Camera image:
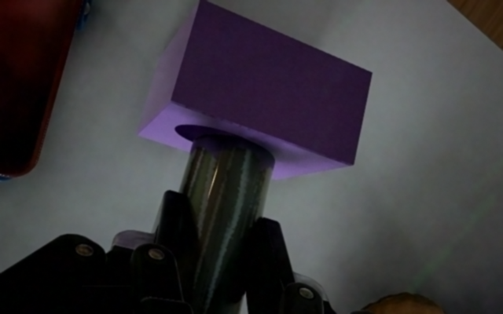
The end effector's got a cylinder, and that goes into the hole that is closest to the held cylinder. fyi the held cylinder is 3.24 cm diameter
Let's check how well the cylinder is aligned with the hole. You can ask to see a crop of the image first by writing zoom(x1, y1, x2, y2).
zoom(90, 14, 390, 314)
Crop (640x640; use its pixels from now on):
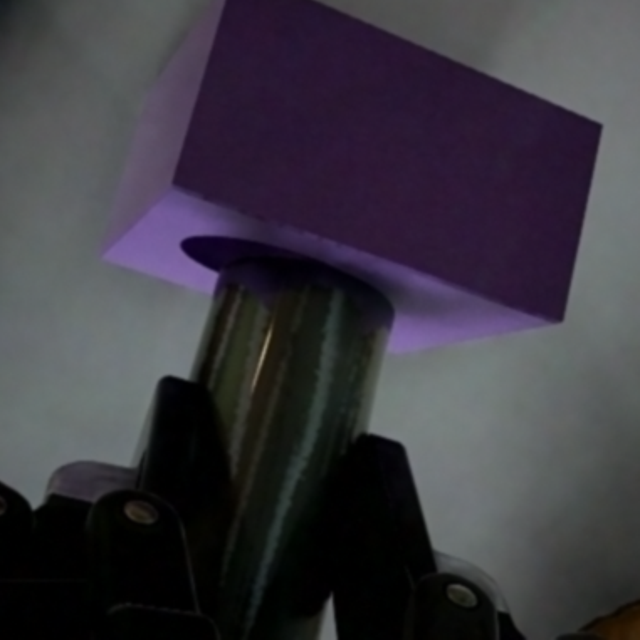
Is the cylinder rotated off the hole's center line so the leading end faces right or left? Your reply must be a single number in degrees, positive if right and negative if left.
0
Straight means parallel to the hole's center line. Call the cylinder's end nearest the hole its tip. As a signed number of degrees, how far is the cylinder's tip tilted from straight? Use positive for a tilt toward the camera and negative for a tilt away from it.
-7°
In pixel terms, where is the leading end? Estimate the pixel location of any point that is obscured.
(307, 293)
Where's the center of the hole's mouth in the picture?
(272, 270)
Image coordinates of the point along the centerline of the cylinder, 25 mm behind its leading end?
(273, 425)
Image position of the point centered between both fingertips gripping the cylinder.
(265, 448)
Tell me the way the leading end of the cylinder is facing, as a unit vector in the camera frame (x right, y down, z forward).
[0.23, -0.91, 0.34]
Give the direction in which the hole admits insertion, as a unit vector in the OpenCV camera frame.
[0.24, -0.95, 0.22]
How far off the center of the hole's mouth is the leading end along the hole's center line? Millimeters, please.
2.7 mm
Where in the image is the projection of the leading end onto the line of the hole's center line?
(268, 283)
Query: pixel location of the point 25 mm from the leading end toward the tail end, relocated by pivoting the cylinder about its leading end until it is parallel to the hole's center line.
(272, 427)
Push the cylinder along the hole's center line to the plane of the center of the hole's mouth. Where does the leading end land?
(311, 279)
